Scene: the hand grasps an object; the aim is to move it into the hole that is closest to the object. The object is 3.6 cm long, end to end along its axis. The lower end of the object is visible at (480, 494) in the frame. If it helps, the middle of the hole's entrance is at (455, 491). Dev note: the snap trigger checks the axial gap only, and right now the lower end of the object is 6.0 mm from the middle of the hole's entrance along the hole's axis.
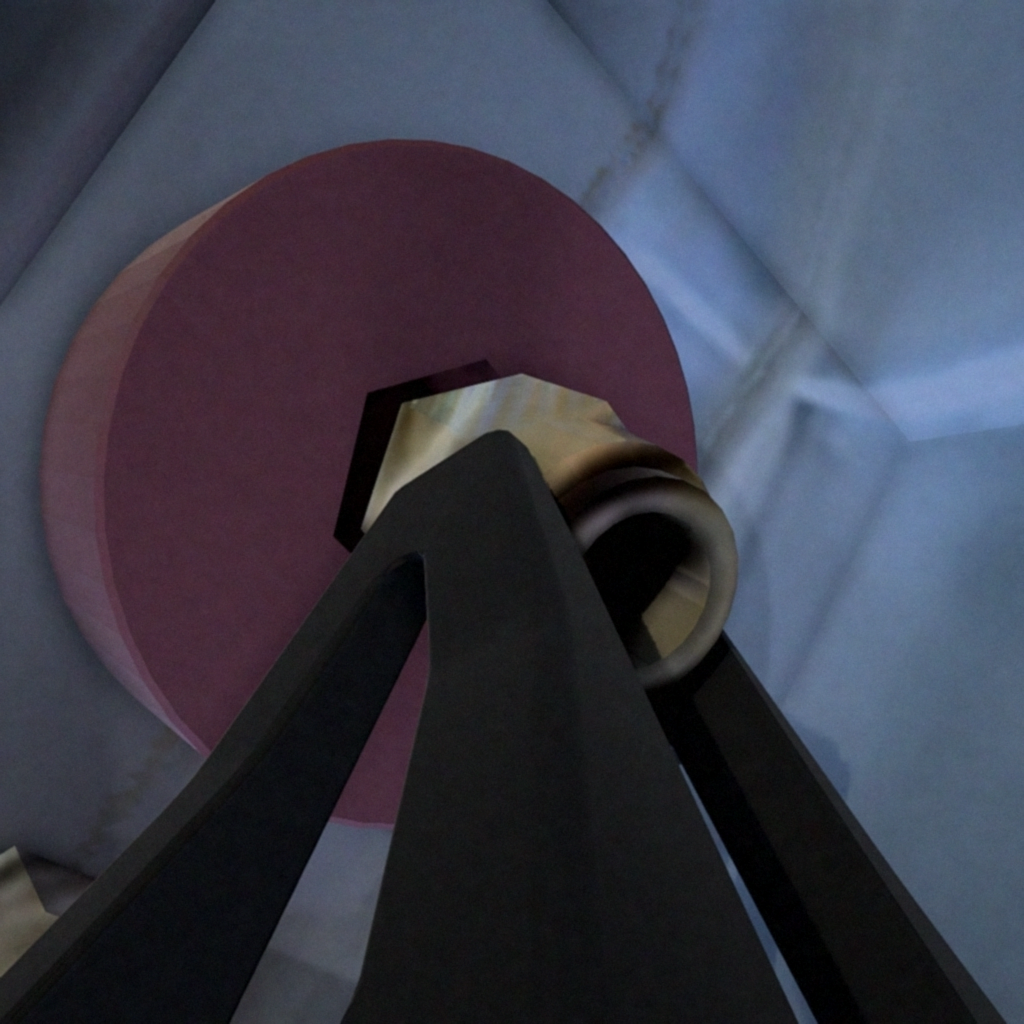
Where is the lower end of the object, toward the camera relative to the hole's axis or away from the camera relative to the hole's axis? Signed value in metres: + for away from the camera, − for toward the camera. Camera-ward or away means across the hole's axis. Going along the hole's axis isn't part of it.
-0.0002

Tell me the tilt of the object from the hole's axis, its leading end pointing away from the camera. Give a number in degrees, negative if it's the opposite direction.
7

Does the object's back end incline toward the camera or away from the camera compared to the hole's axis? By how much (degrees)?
7 degrees toward

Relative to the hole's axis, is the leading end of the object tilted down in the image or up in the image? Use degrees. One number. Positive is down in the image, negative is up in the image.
-12

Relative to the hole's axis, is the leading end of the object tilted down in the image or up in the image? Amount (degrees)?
12 degrees up
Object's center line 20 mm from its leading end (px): (559, 542)
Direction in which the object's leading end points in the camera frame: [-0.43, -0.26, 0.87]
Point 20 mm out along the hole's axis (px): (552, 500)
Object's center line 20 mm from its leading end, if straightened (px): (585, 504)
